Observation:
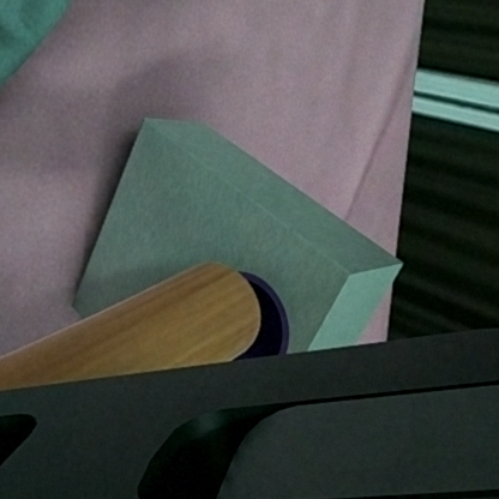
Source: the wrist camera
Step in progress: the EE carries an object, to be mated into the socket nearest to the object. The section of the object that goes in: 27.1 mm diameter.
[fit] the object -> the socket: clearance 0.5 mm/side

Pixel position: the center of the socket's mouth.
(243, 326)
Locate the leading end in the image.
(219, 308)
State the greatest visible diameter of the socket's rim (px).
97
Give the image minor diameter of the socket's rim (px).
74
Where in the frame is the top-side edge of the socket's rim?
(231, 280)
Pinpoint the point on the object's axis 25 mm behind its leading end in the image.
(169, 337)
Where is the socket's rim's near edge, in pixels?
(280, 317)
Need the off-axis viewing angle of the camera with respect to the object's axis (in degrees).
35
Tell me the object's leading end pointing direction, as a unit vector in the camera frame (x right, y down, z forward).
[0.52, -0.18, 0.84]
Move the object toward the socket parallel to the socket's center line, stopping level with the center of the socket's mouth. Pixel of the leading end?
(250, 301)
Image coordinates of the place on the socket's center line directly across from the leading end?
(212, 335)
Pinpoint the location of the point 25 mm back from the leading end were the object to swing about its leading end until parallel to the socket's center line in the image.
(156, 322)
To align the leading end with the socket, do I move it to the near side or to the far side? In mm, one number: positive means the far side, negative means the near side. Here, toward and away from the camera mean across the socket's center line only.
5
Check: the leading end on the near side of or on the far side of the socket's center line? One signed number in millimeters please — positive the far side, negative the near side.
-5
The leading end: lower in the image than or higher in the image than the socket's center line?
higher
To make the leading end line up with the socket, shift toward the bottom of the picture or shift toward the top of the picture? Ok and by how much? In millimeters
7 mm down
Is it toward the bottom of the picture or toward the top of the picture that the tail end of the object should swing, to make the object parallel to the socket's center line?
up
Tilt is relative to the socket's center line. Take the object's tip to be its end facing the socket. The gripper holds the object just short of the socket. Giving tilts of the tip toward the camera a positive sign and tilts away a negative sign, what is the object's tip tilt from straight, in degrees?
-7°
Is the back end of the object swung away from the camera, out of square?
No
